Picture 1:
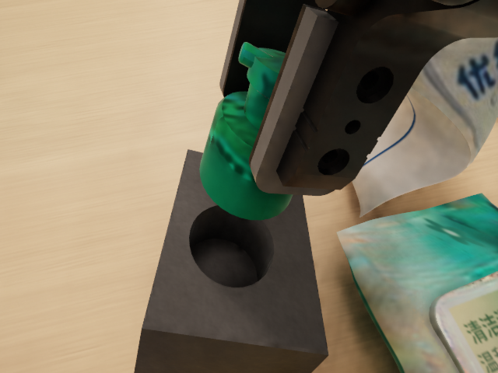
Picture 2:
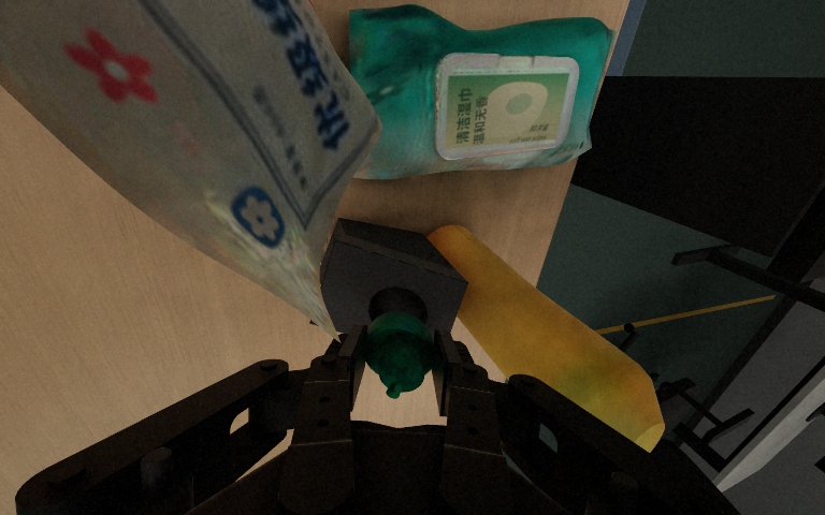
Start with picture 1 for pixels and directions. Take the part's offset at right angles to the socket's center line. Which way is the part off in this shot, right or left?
It's off to the left.

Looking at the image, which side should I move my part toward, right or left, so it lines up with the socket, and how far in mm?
Right, 3.1 mm

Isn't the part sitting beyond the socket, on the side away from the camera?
No
